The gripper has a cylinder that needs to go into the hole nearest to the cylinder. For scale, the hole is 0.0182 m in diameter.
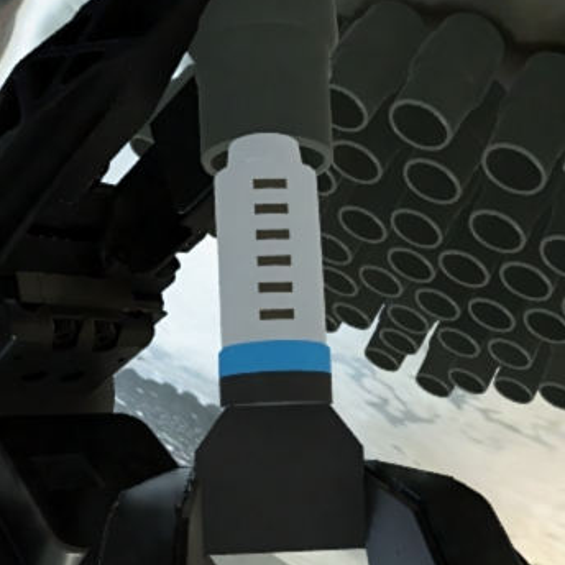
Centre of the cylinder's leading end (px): (263, 146)
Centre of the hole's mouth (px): (267, 164)
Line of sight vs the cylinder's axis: 67°
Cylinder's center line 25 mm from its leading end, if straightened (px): (271, 312)

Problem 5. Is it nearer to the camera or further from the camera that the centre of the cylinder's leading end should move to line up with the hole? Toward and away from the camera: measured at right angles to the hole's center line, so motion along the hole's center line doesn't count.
Further

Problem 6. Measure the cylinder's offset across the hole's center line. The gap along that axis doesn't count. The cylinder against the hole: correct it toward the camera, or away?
away

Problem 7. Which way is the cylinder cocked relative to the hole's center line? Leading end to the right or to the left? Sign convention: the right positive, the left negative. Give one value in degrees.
0
